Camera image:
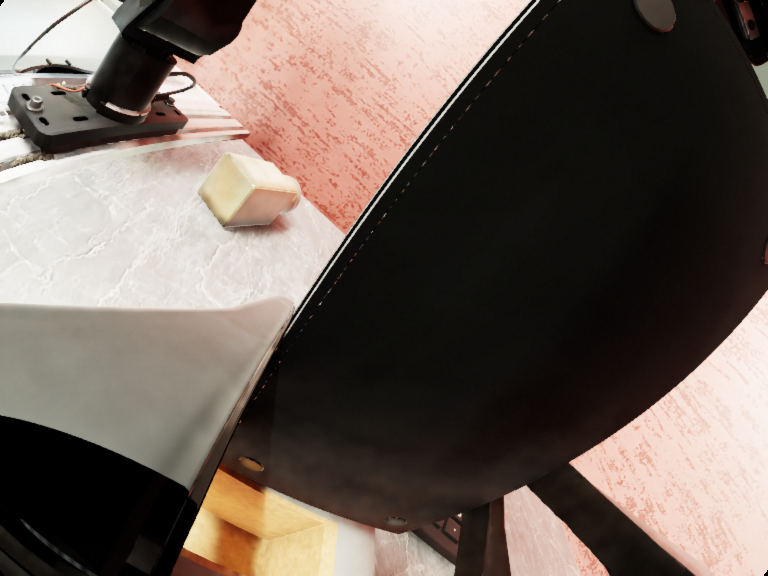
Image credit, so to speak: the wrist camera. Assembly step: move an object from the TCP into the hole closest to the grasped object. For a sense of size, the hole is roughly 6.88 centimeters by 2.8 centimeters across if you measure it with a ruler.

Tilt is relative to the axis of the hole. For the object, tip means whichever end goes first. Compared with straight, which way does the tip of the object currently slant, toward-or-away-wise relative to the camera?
Away from the camera
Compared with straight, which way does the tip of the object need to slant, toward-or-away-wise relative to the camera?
Toward the camera
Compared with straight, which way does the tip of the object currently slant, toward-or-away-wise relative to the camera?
Away from the camera
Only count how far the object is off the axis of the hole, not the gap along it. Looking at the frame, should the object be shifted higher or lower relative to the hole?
Lower
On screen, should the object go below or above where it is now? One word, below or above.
below
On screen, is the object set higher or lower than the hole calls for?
higher
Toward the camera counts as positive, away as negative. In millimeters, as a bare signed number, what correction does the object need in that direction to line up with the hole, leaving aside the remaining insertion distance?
34
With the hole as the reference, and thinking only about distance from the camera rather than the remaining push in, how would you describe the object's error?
Further from the camera than the target
